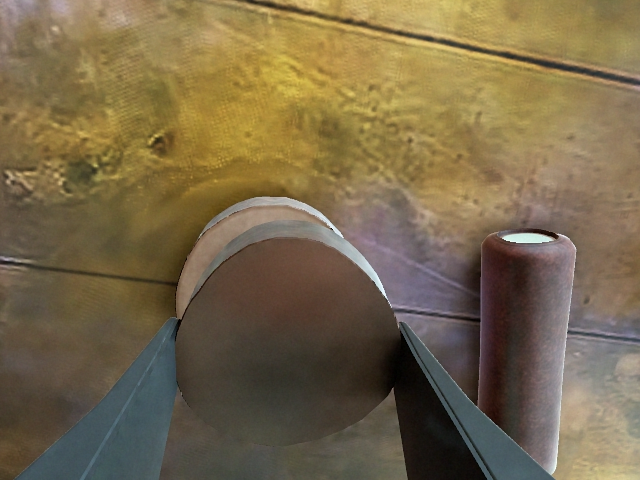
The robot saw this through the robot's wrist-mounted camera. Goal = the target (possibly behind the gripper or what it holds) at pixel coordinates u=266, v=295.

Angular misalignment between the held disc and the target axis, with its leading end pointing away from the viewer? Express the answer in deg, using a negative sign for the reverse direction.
-3
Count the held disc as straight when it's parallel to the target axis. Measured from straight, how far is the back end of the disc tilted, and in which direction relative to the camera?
3°, away from the camera
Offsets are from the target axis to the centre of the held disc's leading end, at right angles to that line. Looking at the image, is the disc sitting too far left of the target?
No
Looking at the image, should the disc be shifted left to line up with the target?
Yes
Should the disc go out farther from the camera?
Yes
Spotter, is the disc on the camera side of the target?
Yes
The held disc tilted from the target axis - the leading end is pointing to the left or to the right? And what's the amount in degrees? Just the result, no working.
1° right
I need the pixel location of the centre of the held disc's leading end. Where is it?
(287, 319)
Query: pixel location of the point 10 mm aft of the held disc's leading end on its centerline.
(287, 336)
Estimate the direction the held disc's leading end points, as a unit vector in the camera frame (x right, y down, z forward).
[-0.07, -0.33, 0.94]
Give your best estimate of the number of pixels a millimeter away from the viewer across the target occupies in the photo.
2.5
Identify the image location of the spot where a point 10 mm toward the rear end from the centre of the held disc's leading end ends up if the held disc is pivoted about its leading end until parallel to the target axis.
(287, 334)
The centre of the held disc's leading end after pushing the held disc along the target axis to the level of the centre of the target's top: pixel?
(285, 293)
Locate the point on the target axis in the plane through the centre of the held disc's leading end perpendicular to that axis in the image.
(265, 322)
